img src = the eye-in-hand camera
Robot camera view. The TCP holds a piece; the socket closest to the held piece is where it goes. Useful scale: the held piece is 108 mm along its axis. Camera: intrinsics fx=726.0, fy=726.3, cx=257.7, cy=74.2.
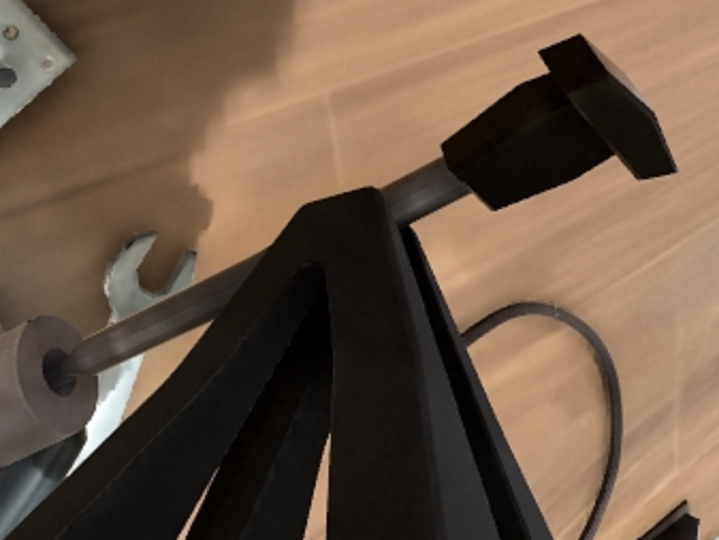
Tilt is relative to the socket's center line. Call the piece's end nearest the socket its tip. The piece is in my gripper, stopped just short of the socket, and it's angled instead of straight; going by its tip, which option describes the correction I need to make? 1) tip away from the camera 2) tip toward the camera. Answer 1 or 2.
2

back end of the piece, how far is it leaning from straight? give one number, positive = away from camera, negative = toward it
-4°

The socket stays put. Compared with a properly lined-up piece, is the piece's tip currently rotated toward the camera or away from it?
The tip is rotated 4° away from the camera.
